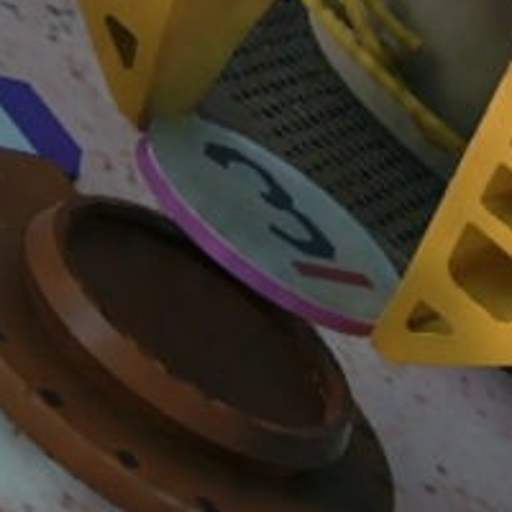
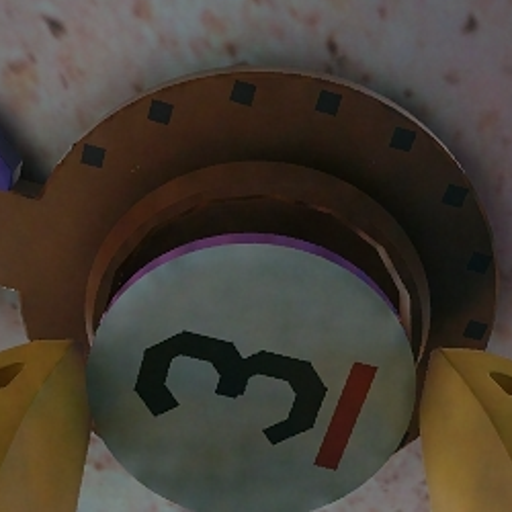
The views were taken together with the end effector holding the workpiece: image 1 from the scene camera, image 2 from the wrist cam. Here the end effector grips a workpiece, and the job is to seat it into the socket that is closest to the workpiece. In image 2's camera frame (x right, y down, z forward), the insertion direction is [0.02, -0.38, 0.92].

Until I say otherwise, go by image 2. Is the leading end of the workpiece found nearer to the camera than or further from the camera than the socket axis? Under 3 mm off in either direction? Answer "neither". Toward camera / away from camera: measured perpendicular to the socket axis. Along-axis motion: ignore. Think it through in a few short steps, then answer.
Image 2: leading end at (250, 376), socket at (257, 335)
Image 1: leading end at (264, 234), socket at (206, 313)
Let g be the gap along the axis, d the offset away from image 2's camera, and s the offset to the right in image 2
s ≈ -0.8 mm
In image 2 it looks 5.1 mm out along the axis: 0.55 g + 0.83 d + 0.01 s = 5.1
In image 1 it looks 12.5 mm out along the axis: 0.93 g - 0.36 d - 0.12 s = 12.5
Solving: g = 12.5 mm, d = -2.1 mm
So: neither

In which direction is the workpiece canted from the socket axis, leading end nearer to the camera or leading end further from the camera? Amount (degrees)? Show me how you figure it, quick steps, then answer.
If it were straight, the workpiece would be seen about 36° from end-on
It's seen about 35° from end-on
Its back end leans 36 - 35 = 1° nearer to the camera, so its leading end points further from the camera
So: 1° further

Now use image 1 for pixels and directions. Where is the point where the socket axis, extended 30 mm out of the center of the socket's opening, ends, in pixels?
(340, 134)

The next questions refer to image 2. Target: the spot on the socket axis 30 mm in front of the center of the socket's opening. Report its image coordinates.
(257, 494)

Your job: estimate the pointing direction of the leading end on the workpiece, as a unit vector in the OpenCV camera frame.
[0.02, -0.37, 0.93]

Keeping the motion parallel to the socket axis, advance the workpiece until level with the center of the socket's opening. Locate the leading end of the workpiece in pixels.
(251, 322)

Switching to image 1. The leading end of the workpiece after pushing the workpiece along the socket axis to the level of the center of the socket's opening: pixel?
(209, 307)

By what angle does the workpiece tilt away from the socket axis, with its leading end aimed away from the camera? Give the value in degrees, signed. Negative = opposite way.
-1
